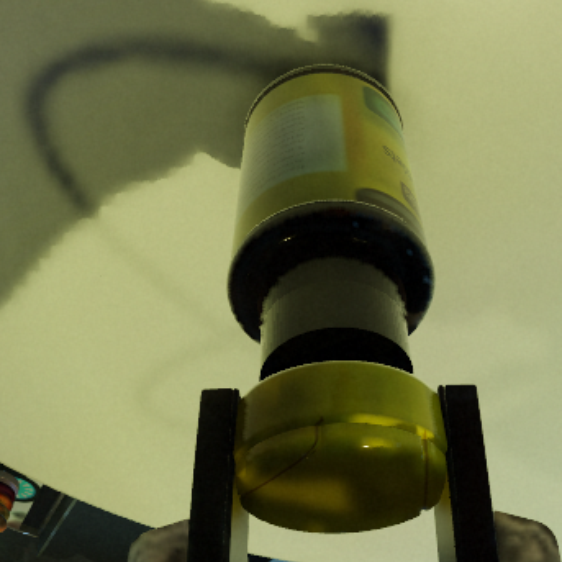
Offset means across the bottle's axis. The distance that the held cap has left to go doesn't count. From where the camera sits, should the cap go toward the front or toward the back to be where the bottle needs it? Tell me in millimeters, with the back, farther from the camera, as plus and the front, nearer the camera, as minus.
+6 mm

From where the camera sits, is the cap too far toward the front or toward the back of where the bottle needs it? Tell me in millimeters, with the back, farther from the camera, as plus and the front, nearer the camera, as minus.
-6 mm

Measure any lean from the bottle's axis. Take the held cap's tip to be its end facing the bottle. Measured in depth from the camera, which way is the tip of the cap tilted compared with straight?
Toward the camera
